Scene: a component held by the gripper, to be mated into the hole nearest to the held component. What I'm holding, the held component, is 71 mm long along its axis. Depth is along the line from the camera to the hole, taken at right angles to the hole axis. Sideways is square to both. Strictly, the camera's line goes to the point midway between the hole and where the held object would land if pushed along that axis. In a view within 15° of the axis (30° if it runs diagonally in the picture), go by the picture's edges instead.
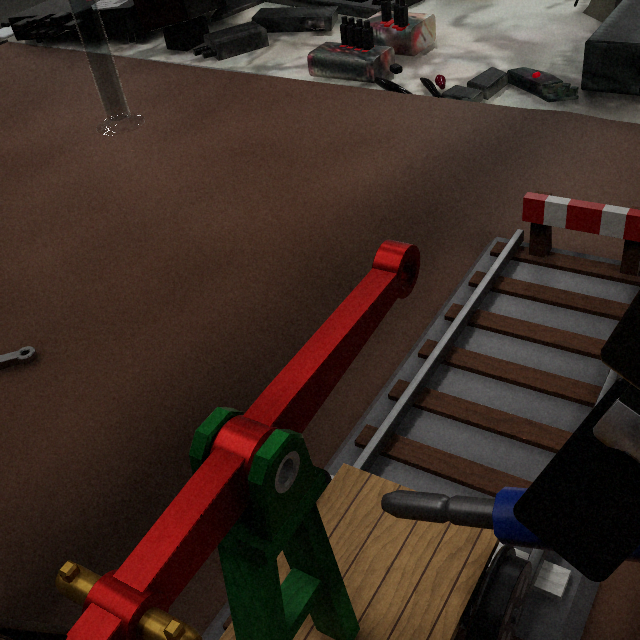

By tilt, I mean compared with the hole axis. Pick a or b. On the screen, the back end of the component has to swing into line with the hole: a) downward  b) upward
a

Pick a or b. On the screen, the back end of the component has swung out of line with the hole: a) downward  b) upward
b

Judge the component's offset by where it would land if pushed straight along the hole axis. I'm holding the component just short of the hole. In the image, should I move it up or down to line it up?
down

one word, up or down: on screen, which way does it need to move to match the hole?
down

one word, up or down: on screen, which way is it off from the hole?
up

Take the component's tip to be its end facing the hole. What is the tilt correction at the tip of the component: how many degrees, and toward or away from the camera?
13° toward the camera
